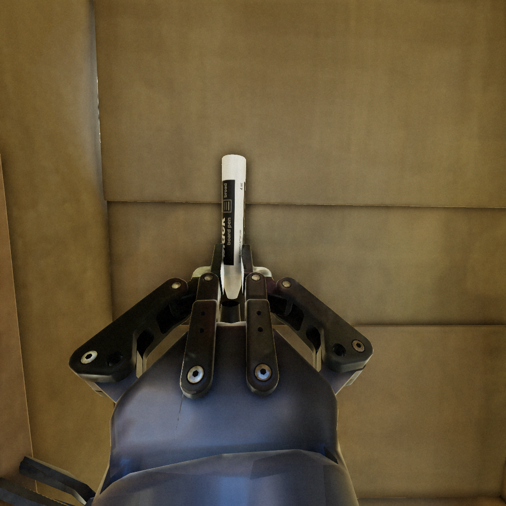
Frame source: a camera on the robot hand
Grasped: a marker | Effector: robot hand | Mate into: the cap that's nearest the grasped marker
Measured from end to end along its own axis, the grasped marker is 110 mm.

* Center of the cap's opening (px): [230, 303]
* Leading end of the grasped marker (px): [232, 297]
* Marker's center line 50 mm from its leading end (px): [233, 237]
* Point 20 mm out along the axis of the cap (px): [230, 279]
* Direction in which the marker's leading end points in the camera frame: [-0.02, 0.99, 0.12]
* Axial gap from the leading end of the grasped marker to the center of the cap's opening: 0.0047 m
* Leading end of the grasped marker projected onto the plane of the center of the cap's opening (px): [232, 302]
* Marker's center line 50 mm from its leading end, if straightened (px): [232, 236]

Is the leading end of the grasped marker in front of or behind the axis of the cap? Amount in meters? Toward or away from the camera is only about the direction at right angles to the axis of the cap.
Can't tell exactly from this view: probably between 0.0030 m in front and 0.0070 m behind. I'd look again from closer, or from another side.

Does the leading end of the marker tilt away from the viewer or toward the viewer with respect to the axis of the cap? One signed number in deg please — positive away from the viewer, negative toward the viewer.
0.9
